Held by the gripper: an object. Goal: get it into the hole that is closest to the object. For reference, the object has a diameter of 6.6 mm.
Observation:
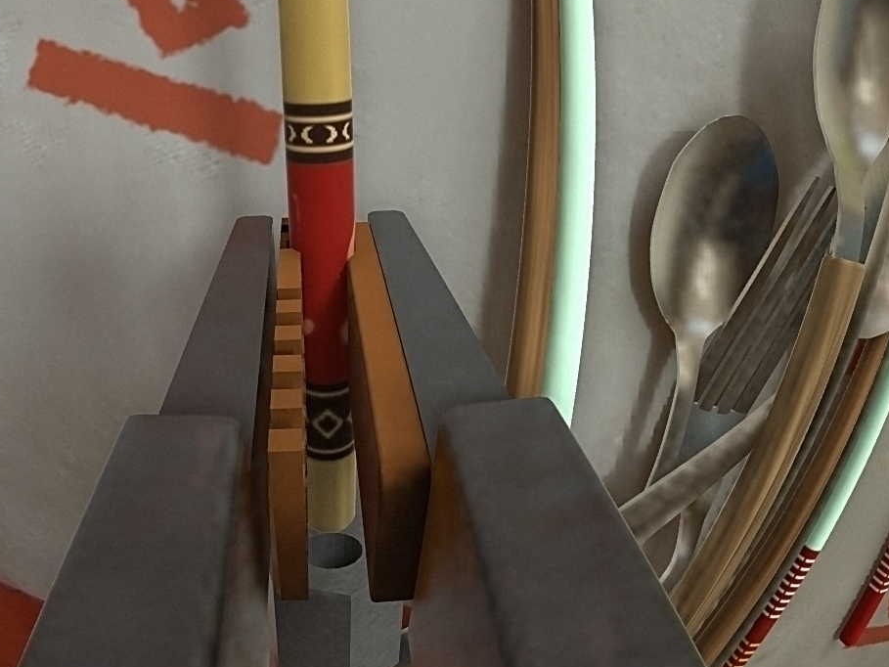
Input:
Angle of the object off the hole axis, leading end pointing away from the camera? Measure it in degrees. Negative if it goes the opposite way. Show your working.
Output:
If it were straight, the object would be seen about 55° from end-on
It's seen about 45° from end-on
Its tail end leans 55 - 45 = 10° closer to the camera, so its leading end points farther from the camera
=> 10
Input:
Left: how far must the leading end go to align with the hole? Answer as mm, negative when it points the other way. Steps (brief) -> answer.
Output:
Leading end at (328, 518), hole at (331, 550)
Gap along the axis ≈ 7.8 mm
Pushed straight in, it lands at (329, 564)
Its miss has a component of 2.5 px left
Scale that way ≈ 7.47 px/mm
Offset = 2.5 / 7.47 = 0.3 mm
=> -0.3
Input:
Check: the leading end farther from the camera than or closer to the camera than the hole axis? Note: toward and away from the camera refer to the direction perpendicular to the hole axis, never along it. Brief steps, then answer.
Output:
Leading end at (328, 518), hole at (331, 550)
Gap along the axis ≈ 7.8 mm
Pushed straight in, it lands at (329, 564)
Its miss has a component of 14.1 px closer to the camera
Scale that way ≈ 4.4 px/mm
Offset = 14.1 / 4.4 = 3.2 mm
=> closer
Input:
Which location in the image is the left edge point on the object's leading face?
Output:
(302, 518)
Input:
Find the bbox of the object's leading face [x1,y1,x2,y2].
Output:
[302, 500, 355, 536]
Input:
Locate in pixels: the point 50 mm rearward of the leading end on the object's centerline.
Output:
(317, 115)
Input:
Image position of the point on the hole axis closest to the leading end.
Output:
(331, 504)
